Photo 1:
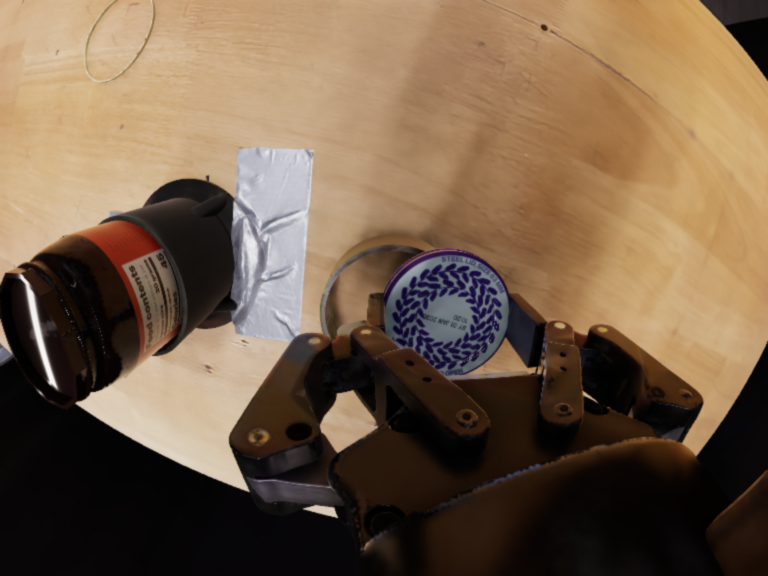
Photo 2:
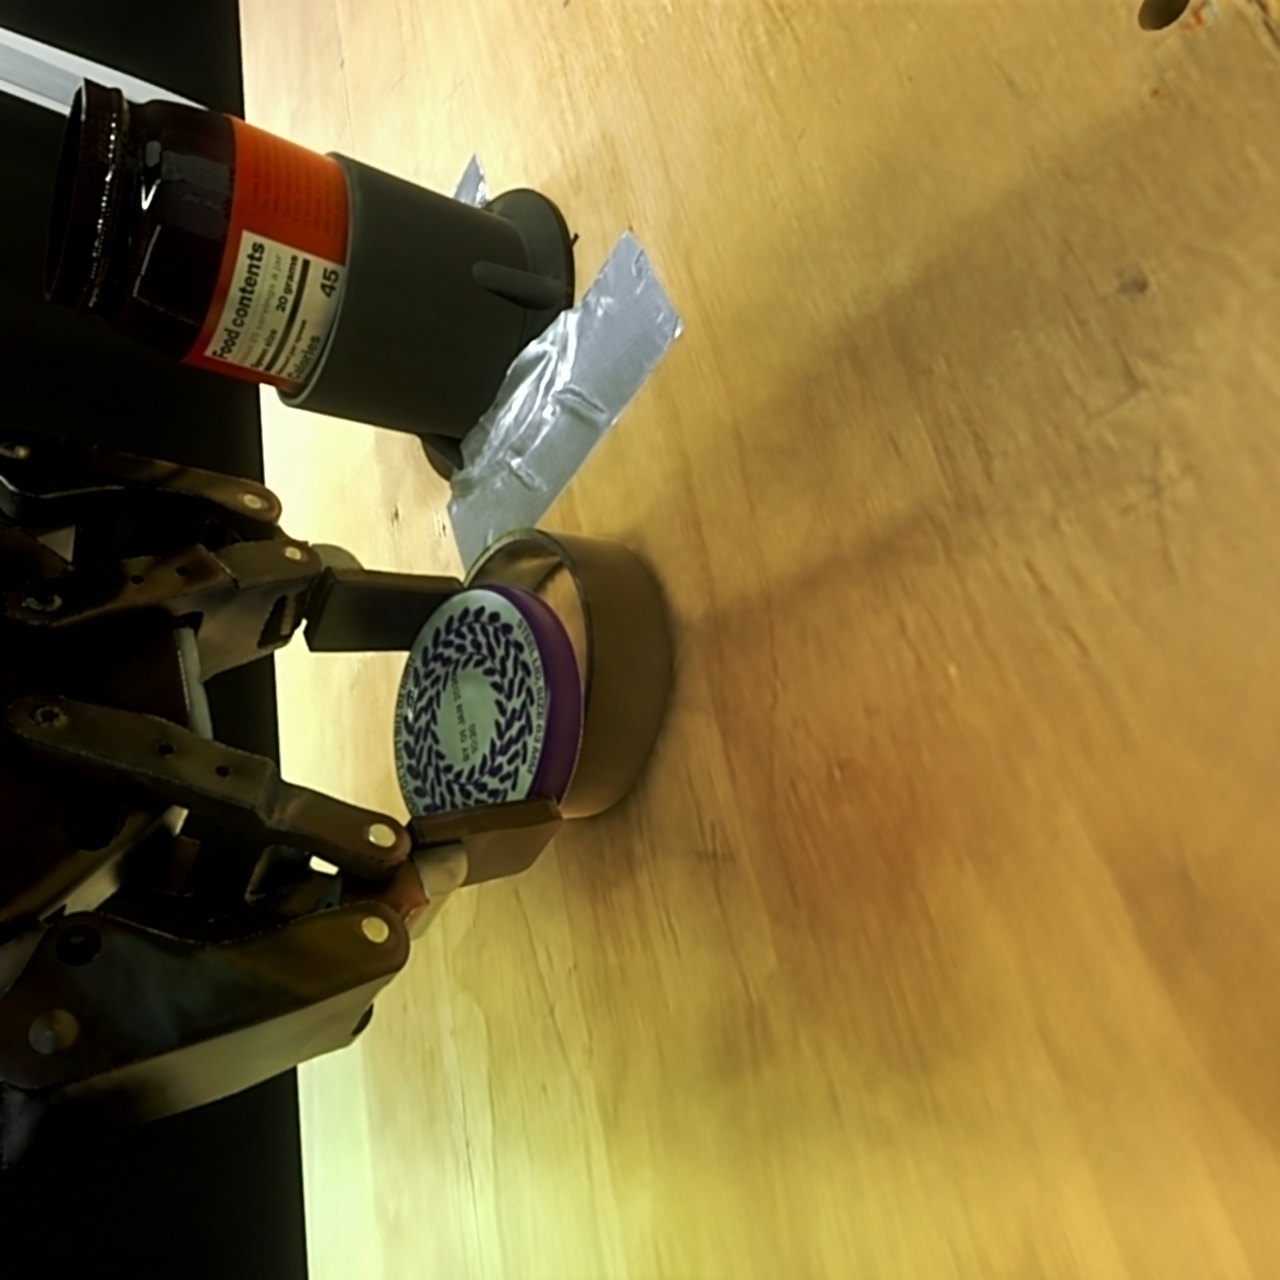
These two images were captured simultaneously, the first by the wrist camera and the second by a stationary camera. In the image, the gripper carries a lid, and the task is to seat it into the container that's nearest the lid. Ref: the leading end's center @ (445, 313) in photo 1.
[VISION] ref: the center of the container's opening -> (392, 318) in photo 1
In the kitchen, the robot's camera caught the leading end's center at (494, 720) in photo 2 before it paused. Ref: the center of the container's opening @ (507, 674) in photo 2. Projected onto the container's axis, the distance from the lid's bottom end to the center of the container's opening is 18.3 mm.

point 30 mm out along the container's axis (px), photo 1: (392, 343)
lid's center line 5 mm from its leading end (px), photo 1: (447, 316)
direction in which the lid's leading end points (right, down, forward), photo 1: [-0.02, -0.24, 0.97]
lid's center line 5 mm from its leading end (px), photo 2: (477, 719)
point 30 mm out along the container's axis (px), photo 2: (407, 666)
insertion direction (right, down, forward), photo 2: [0.77, 0.10, 0.63]
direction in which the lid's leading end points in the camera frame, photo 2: [0.71, 0.13, 0.70]
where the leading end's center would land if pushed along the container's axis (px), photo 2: (555, 723)
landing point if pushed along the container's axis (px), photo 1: (440, 300)
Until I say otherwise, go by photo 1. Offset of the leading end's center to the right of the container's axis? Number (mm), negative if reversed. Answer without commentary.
27.9
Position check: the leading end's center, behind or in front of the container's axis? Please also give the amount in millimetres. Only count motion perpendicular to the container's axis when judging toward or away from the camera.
5.6 mm in front
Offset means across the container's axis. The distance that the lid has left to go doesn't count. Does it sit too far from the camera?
No.
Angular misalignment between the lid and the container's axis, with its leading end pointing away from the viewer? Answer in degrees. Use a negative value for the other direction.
4
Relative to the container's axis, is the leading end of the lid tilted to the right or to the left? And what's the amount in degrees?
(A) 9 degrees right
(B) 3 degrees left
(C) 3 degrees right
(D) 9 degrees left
B
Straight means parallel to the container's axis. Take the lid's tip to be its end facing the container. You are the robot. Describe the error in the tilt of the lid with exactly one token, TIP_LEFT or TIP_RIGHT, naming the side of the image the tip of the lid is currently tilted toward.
TIP_LEFT
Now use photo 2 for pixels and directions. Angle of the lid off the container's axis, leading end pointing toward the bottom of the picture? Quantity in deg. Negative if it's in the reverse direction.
2
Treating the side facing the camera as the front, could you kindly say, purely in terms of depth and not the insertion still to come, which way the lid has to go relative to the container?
Toward the back
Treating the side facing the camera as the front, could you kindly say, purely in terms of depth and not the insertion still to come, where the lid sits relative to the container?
In front of it
